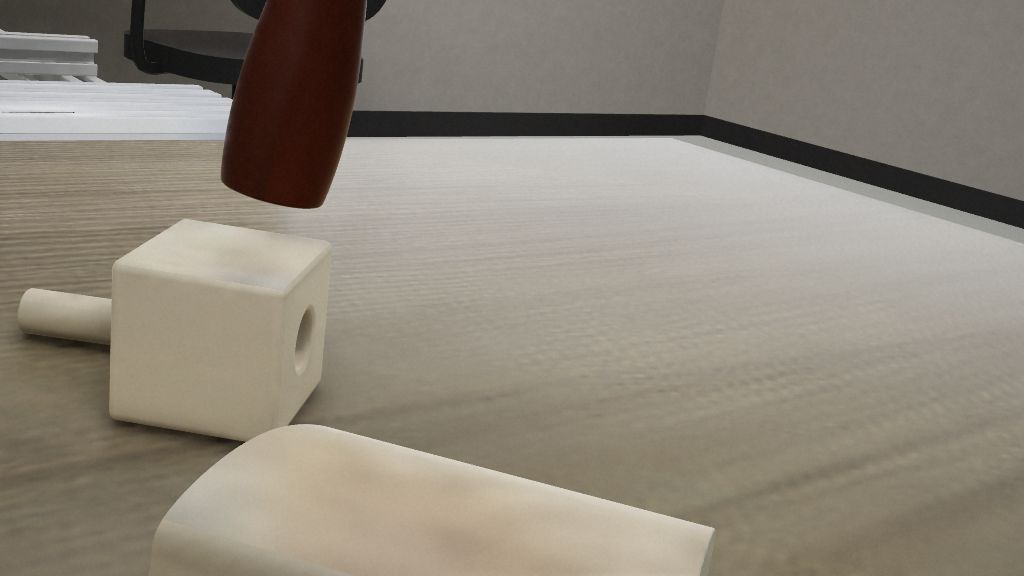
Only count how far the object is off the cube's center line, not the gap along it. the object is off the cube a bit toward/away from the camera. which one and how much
toward, 4.9 mm

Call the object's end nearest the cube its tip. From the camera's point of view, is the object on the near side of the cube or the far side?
The near side.

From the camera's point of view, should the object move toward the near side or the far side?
Toward the far side.

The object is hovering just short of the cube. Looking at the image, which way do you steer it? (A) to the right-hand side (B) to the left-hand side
B

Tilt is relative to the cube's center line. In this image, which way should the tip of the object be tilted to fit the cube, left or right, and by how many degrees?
Right, 10 degrees

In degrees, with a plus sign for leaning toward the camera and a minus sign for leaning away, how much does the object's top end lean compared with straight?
-2°

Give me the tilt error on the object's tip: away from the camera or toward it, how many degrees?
Toward the camera, 2°

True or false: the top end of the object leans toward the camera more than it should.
False
